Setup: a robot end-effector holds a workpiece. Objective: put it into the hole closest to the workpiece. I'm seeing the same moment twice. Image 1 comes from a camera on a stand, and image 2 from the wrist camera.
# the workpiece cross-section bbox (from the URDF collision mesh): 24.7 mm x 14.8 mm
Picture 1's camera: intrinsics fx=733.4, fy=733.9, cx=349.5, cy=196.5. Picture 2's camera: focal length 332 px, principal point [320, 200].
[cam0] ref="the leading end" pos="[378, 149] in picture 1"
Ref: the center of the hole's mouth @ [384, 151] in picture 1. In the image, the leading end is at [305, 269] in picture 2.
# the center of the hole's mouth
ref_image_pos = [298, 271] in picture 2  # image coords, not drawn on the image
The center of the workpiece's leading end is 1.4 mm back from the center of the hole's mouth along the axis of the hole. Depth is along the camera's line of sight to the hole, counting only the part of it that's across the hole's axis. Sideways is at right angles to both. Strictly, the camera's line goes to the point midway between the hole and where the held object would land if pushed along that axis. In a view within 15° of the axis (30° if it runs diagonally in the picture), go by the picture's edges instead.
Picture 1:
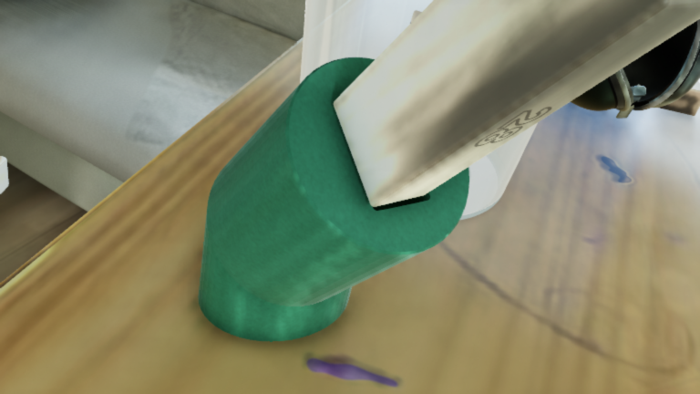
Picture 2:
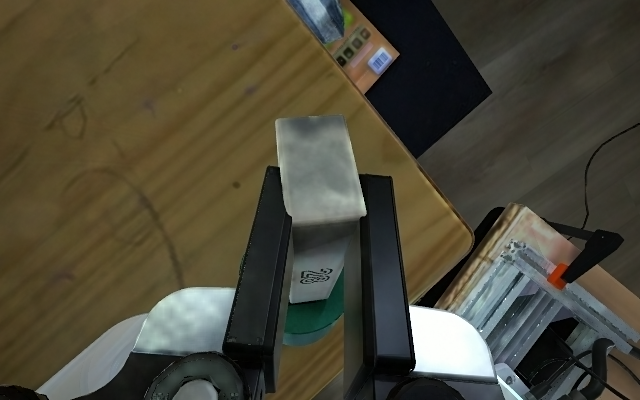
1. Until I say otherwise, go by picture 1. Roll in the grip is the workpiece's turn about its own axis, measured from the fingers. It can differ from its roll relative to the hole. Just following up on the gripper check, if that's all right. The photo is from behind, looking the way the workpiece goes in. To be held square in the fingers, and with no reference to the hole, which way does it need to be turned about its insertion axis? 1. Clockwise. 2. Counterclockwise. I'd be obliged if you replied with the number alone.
1

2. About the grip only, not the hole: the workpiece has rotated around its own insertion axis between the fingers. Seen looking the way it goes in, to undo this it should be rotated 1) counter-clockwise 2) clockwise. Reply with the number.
2

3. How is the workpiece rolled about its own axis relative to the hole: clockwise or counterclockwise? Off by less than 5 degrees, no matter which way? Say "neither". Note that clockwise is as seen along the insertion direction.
neither

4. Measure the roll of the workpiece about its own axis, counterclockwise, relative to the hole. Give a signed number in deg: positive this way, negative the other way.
1

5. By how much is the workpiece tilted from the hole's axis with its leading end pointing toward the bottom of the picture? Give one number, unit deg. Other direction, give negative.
1

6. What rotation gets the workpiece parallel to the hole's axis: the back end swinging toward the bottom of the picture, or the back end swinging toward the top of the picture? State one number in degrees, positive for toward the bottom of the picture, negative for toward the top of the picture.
1

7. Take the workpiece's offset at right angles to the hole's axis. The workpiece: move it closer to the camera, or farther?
Farther

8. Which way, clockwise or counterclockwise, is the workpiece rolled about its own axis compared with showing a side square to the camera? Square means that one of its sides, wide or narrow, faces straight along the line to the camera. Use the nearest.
Clockwise
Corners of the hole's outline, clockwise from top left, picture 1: [336, 101], [394, 95], [431, 199], [374, 211]
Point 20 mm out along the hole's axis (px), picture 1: [436, 111]
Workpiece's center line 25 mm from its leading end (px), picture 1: [444, 96]
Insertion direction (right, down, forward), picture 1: [-0.48, 0.33, 0.81]
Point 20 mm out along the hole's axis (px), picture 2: [299, 254]
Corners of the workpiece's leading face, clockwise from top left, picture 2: [283, 242], [319, 238], [328, 298], [290, 304]
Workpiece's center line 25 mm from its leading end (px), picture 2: [308, 248]
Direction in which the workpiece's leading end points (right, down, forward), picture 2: [-0.07, 0.46, 0.89]
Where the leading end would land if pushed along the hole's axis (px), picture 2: [305, 270]
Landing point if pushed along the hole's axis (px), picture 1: [374, 152]
